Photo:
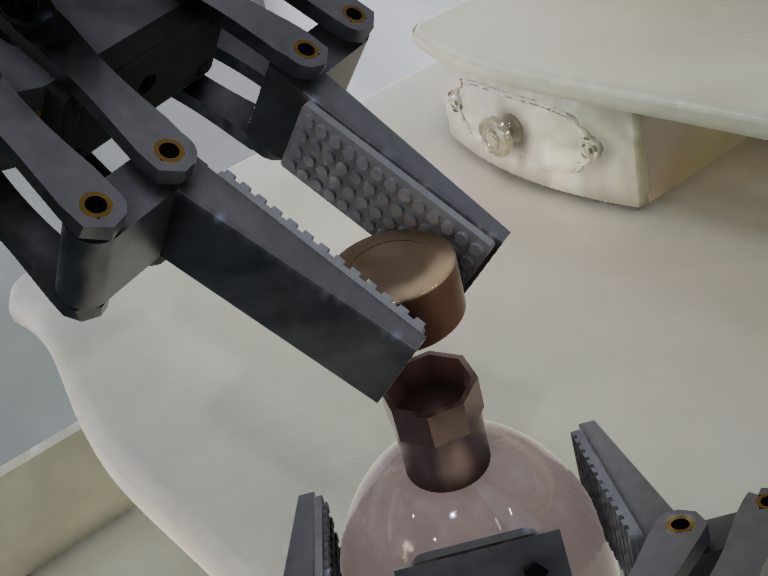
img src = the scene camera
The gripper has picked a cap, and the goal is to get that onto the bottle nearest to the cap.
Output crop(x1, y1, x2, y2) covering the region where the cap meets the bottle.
crop(290, 250, 550, 510)
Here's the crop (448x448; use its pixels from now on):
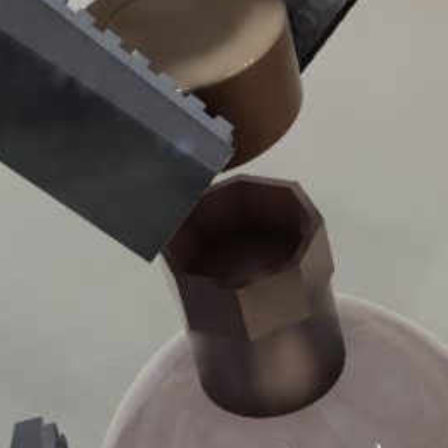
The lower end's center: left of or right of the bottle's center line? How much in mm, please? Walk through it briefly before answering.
Lower end at [195, 112], bottle at [237, 229]
Gap along the axis ≈ 20.1 mm
Pushed straight on, it lands at [224, 224]
Its miss has a component of 11.2 px left
Scale that way ≈ 7.18 px/mm
Offset = 11.2 / 7.18 = 1.6 mm
=> Left, 1.6 mm
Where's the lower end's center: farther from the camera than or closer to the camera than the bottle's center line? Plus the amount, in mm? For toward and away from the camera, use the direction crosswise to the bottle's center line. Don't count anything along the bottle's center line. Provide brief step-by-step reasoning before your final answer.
Lower end at [195, 112], bottle at [237, 229]
Gap along the axis ≈ 20.1 mm
Pushed straight on, it lands at [224, 224]
Its miss has a component of 8.2 px farther from the camera
Scale that way ≈ 4.72 px/mm
Offset = 8.2 / 4.72 = 1.7 mm
=> Farther, 1.7 mm
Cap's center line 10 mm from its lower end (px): [179, 51]
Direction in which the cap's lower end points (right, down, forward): [0.21, 0.80, 0.56]
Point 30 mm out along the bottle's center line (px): [193, 57]
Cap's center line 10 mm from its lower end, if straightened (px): [179, 52]
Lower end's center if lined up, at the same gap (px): [208, 117]
